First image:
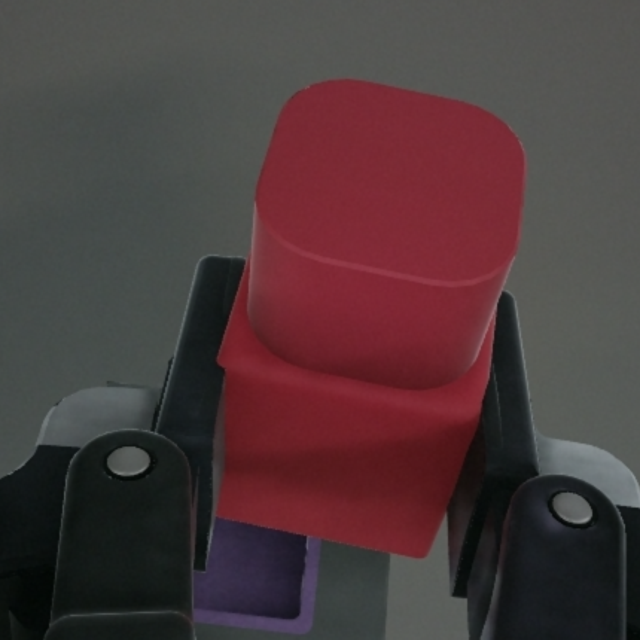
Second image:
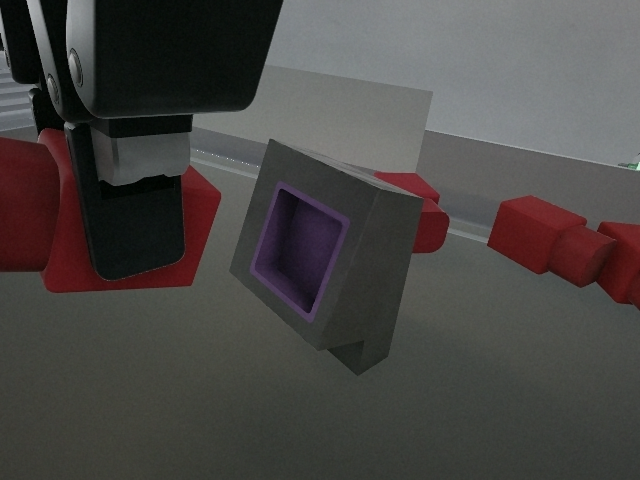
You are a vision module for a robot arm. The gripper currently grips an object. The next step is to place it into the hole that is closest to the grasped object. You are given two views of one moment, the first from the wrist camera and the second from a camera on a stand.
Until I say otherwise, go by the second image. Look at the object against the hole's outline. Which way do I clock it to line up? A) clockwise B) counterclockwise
B
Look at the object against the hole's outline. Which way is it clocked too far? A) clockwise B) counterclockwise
A
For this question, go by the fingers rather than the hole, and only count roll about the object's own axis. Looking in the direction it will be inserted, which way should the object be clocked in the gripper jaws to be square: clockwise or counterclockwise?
Counterclockwise
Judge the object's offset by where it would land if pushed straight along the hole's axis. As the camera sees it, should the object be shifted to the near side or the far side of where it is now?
the near side
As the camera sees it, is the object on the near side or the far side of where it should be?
the far side
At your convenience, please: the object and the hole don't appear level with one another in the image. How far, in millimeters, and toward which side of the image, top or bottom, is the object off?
Toward the top, 8.1 mm
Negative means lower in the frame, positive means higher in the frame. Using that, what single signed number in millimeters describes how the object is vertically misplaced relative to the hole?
+8.1 mm
